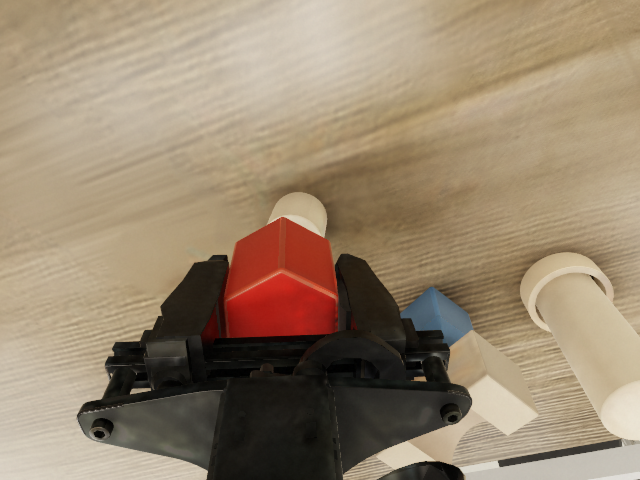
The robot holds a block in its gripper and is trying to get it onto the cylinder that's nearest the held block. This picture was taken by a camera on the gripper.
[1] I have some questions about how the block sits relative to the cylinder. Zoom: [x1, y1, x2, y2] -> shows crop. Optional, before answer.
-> [180, 170, 390, 380]
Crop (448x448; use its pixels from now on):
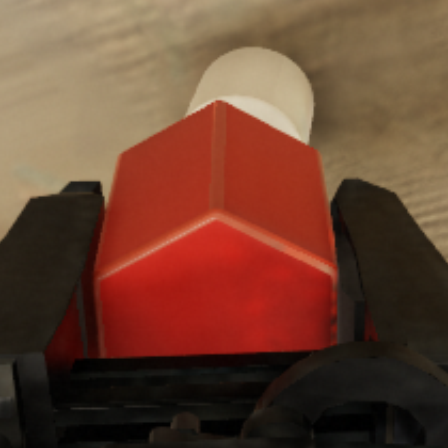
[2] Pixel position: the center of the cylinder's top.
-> (239, 156)
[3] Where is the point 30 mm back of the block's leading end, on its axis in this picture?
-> (219, 295)
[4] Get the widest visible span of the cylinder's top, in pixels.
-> 132 px
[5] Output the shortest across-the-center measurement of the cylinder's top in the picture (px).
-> 115 px
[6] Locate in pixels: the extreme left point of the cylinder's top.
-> (175, 136)
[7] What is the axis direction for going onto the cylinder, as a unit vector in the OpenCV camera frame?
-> [0.08, -0.44, 0.89]
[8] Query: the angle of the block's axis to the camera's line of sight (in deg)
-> 31.2 degrees
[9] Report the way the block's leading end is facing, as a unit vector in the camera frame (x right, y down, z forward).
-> [-0.06, -0.47, 0.88]
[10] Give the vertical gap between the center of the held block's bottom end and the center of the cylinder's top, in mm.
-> 27 mm
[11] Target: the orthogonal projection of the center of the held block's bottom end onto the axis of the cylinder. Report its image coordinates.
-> (220, 219)
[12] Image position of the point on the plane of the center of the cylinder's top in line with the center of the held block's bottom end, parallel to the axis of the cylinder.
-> (240, 140)
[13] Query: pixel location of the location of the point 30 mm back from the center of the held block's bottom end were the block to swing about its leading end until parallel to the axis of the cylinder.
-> (194, 290)
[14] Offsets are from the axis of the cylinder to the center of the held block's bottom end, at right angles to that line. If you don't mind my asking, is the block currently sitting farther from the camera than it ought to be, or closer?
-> closer
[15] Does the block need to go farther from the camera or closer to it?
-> Farther from the camera, by 4 mm.
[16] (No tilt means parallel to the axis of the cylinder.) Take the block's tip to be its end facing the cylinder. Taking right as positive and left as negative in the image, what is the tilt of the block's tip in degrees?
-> -8.2°
